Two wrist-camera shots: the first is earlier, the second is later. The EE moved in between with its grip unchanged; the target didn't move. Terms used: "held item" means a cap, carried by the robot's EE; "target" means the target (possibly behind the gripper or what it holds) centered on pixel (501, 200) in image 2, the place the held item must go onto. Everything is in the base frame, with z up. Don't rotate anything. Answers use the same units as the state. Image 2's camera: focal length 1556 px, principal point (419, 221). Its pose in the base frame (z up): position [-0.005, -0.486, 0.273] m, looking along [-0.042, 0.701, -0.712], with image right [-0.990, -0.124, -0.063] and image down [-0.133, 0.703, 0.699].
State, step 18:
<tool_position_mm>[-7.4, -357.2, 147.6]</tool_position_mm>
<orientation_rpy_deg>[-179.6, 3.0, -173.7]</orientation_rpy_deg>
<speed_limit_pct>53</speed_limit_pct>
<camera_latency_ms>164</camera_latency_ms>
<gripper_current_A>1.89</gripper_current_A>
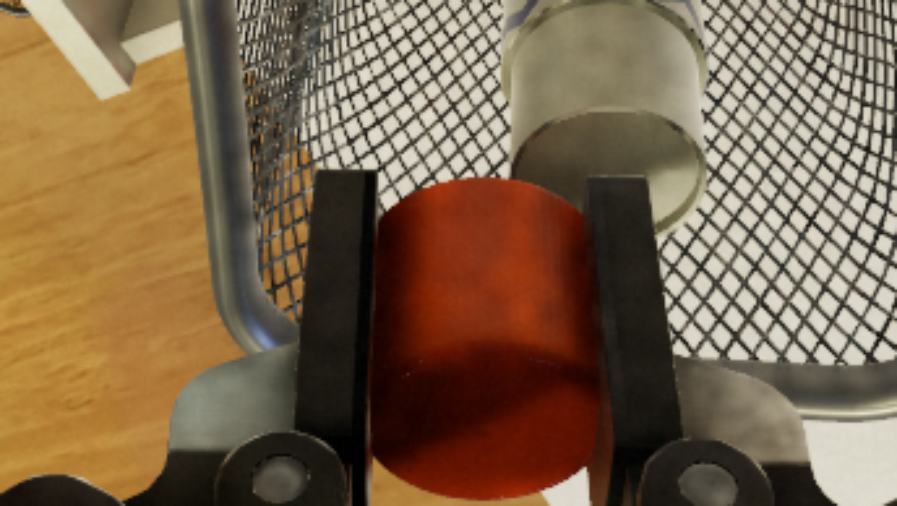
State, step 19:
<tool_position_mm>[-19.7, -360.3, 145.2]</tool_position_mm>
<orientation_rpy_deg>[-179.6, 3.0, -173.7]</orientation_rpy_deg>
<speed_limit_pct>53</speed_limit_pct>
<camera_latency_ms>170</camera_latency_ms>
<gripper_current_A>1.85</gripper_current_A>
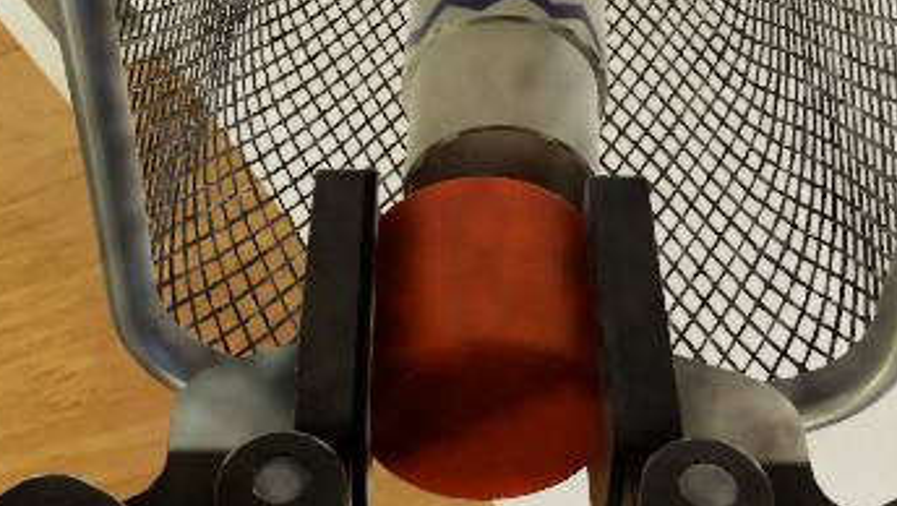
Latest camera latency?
170 ms
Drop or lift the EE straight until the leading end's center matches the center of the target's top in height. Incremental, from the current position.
[0.0, 0.0, -9.4]
